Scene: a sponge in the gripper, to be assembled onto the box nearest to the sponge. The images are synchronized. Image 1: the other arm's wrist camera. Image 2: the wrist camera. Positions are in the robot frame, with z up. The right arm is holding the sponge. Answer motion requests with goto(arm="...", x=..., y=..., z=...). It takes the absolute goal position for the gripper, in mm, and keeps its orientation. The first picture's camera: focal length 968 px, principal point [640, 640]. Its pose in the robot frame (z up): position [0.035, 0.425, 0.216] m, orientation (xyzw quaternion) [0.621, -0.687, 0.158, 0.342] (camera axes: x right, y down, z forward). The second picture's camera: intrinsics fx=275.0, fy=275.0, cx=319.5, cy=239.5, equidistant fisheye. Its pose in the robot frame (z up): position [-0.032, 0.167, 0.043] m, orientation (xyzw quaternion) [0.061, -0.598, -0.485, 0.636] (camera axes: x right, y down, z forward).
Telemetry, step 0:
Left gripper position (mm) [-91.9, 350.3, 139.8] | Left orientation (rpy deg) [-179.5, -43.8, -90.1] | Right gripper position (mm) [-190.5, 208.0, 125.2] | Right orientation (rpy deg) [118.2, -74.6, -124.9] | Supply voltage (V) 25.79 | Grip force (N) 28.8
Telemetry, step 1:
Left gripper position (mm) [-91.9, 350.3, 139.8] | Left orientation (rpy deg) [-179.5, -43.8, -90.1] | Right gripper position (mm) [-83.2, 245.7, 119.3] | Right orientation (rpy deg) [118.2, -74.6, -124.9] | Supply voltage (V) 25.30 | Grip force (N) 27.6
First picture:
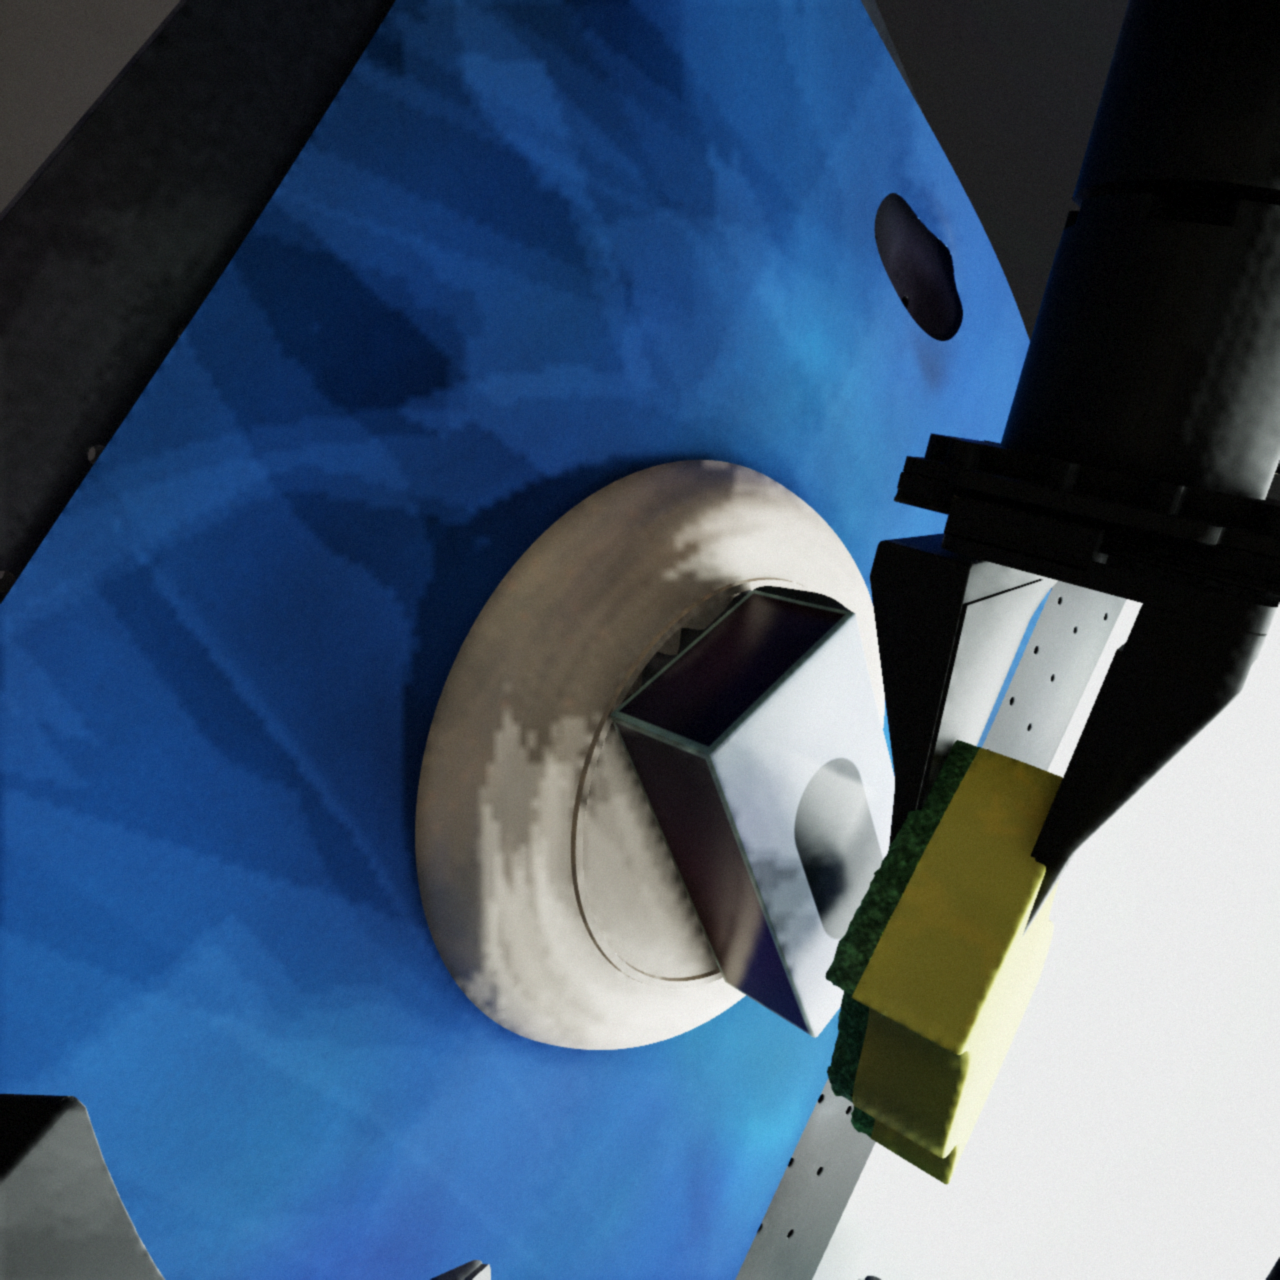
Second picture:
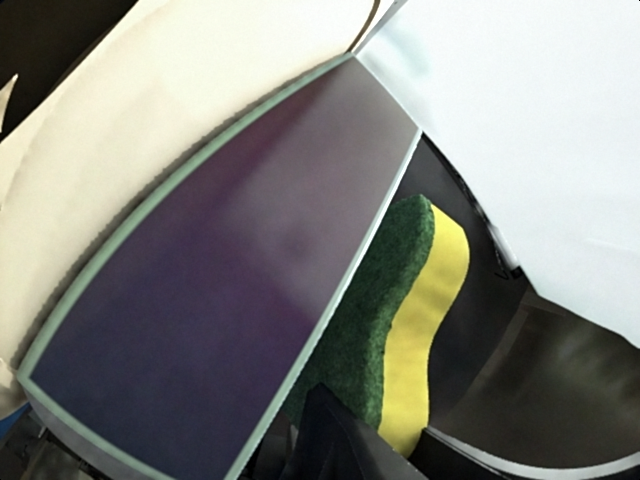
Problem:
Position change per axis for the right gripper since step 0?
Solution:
[107.3, 37.7, -5.9]

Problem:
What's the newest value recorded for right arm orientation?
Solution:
[118.2, -74.6, -124.9]

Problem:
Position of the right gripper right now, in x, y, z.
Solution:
[-83.2, 245.7, 119.3]

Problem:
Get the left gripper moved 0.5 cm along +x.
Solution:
goto(arm="left", x=-86.9, y=350.3, z=139.8)
